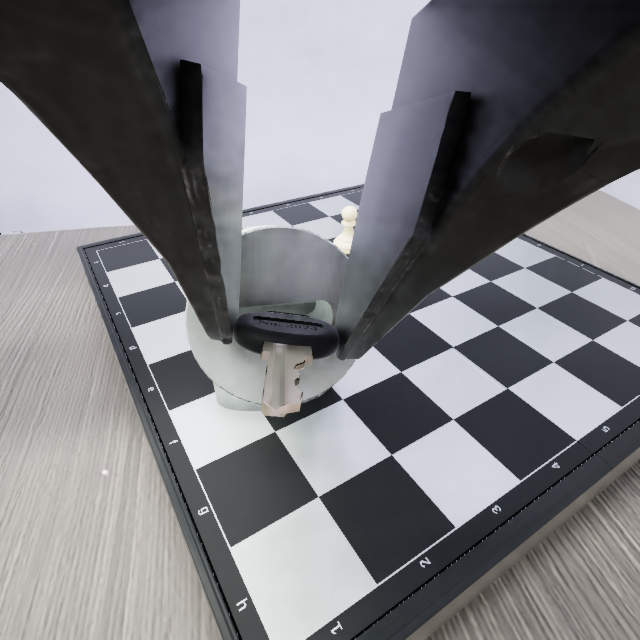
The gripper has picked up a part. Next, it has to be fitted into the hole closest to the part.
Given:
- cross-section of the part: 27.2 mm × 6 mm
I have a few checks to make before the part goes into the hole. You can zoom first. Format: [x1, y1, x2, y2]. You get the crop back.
[170, 170, 460, 460]
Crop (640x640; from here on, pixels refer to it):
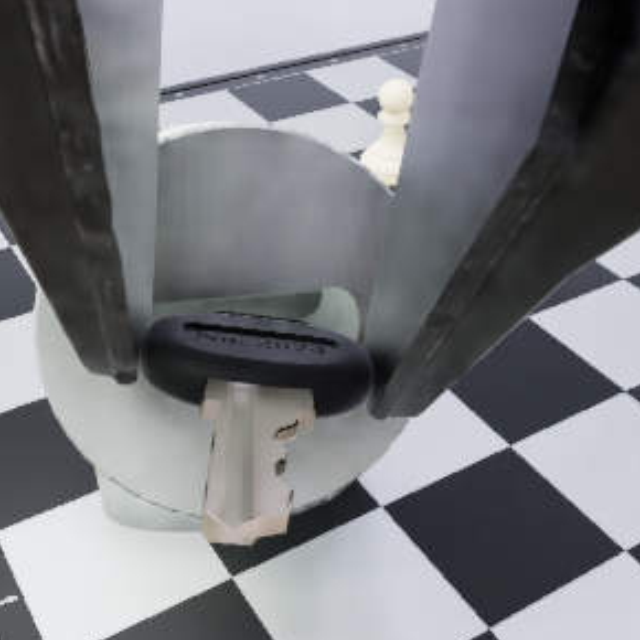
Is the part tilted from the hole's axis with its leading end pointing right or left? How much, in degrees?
right, 7 degrees
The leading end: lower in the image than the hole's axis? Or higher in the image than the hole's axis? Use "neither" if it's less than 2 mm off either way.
neither
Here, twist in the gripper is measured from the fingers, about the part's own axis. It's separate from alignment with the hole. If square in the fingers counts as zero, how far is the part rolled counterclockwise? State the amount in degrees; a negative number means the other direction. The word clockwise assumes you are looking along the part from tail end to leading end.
-1
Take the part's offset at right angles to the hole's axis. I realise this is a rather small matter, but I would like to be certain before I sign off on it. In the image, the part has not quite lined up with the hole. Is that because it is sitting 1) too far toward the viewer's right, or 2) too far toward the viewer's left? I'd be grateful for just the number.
1
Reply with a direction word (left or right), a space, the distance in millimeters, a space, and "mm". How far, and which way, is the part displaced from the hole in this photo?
right 2 mm
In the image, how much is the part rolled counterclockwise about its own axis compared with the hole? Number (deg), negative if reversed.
-11
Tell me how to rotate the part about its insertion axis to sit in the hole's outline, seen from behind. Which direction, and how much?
Counterclockwise, 11 degrees
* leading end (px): (258,336)
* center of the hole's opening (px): (245,331)
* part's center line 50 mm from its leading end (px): (256,464)
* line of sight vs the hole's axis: 14 degrees
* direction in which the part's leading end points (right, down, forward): [-0.07, -0.20, 0.98]
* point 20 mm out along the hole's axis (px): (265,368)
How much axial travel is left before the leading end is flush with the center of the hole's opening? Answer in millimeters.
Hard to tell when looking along the axis: about 0 to 13 mm. A look from the side would help.
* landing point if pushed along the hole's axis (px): (256,333)
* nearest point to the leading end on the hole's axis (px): (246,333)
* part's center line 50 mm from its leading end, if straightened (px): (336,469)
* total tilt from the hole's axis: 7 degrees
